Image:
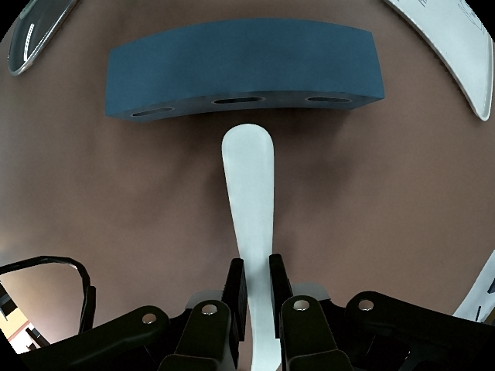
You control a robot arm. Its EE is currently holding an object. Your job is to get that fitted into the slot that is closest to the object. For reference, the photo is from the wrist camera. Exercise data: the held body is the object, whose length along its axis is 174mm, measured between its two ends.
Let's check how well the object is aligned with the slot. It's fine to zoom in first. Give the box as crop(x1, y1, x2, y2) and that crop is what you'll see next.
crop(120, 10, 390, 280)
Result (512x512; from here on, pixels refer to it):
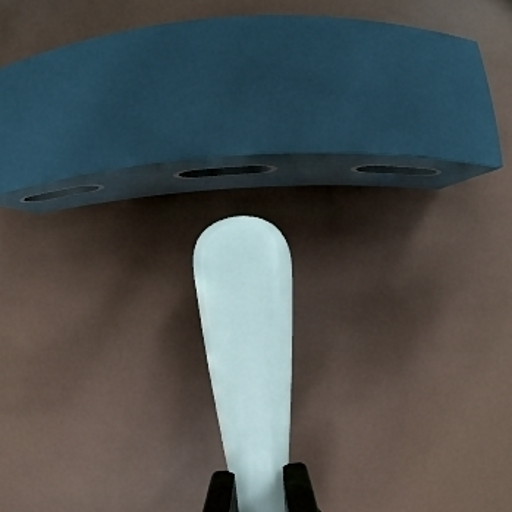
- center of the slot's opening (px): [225, 171]
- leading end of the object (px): [238, 216]
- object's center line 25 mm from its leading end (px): [246, 315]
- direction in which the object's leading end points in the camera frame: [-0.08, -1.00, 0.00]
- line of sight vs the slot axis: 76°
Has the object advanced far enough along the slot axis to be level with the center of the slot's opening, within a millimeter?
no
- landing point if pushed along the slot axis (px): [234, 162]
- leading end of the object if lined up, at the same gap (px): [227, 221]
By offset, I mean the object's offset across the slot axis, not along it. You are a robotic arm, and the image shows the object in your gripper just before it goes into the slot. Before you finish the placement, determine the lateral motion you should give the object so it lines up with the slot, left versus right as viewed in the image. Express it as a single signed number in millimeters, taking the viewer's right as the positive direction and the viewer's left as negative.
-2.7 mm
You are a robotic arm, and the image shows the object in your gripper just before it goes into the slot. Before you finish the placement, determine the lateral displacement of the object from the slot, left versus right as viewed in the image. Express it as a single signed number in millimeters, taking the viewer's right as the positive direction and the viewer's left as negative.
+2.7 mm
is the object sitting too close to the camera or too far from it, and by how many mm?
too close to the camera, 8.7 mm
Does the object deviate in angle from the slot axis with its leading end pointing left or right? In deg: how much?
1° left
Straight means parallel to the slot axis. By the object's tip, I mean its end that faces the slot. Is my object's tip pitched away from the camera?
Yes.
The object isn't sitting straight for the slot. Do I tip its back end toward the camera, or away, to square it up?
Away
